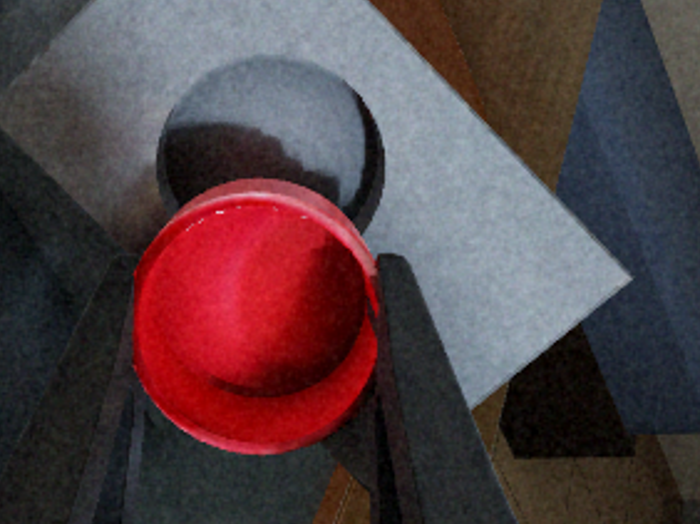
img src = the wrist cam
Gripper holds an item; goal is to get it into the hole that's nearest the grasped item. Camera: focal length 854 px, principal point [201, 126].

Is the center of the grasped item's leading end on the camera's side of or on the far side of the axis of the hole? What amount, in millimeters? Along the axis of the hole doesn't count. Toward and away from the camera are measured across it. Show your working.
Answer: Leading end at [260, 290], hole at [269, 169]
Gap along the axis ≈ 6.3 mm
Pushed straight in, it lands at [261, 274]
Its miss has a component of 105.7 px away from the camera
Scale that way ≈ 6.93 px/mm
Offset = 105.7 / 6.93 = 15.3 mm
Answer: Far side, 15.3 mm
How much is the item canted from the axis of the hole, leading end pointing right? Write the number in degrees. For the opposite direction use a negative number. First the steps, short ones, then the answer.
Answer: Leading end at [260, 290]
10 mm back along its center line: [258, 312]
If it were straight, that would be at [258, 320]
The difference has a component of 0.9 px left
At about 8.21 px/mm, that's 0.9 / 8.21 = 0.1 mm
Its back end leans asin(0.1 / 10) = 1° that way, so its leading end points right
Answer: 1
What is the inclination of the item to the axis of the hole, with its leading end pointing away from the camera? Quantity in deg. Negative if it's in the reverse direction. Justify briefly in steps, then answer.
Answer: Leading end at [260, 290]
10 mm back along its center line: [258, 312]
If it were straight, that would be at [258, 320]
The difference has a component of 7.8 px towards the camera
At about 7.73 px/mm, that's 7.8 / 7.73 = 1.0 mm
Its back end leans asin(1.0 / 10) = 6° that way, so its leading end points away from the camera
Answer: 6
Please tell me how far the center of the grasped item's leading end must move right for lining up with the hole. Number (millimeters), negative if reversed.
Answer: 0.6
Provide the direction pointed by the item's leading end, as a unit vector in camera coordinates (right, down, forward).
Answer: [0.09, -0.08, 0.99]
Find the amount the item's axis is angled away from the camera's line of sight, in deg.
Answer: 15°
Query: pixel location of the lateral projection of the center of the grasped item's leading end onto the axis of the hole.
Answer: [269, 180]
